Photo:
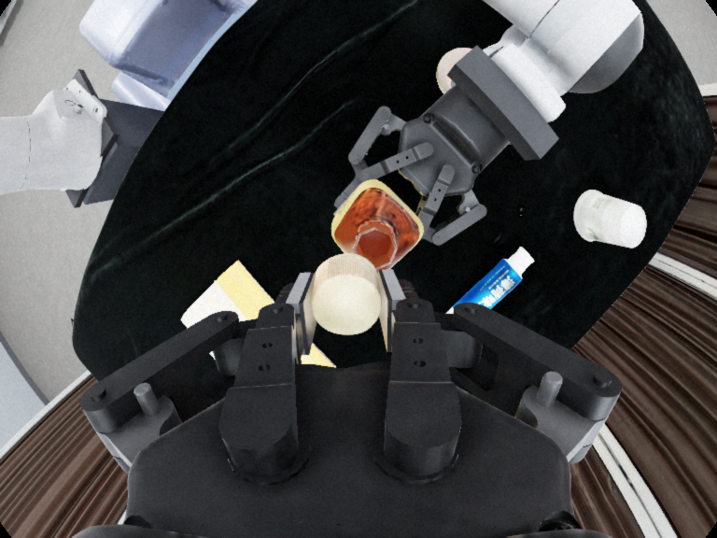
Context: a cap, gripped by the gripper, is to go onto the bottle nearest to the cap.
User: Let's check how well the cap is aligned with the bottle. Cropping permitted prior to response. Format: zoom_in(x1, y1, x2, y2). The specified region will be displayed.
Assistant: zoom_in(290, 200, 430, 340)
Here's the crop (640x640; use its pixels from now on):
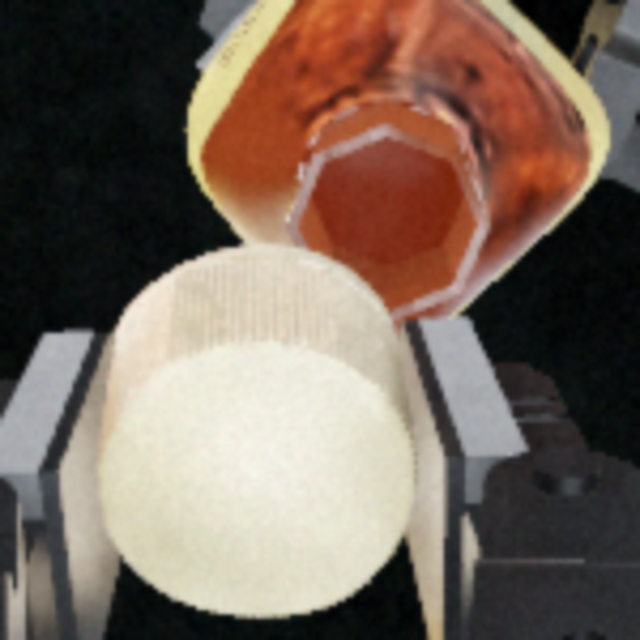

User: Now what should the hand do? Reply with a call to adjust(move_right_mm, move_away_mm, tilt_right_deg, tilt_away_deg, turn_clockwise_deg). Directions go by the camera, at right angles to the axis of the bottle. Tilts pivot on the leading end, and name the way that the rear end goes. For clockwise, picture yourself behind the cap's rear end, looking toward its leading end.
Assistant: adjust(11.9, -13.0, -6, -4, 0)

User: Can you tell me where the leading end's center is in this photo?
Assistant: x=256, y=373

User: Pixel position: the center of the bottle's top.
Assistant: x=387, y=224

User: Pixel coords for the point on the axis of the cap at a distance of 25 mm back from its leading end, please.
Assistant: x=255, y=487

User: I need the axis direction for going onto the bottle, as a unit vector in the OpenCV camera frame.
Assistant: [0.06, -0.30, 0.95]

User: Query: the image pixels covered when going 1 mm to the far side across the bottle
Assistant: 8.1

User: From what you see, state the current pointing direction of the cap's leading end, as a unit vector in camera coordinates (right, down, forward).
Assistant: [-0.03, -0.38, 0.93]

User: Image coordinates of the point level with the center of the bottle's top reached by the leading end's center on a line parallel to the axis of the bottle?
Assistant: x=274, y=310

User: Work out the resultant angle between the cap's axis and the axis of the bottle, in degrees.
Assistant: 7°
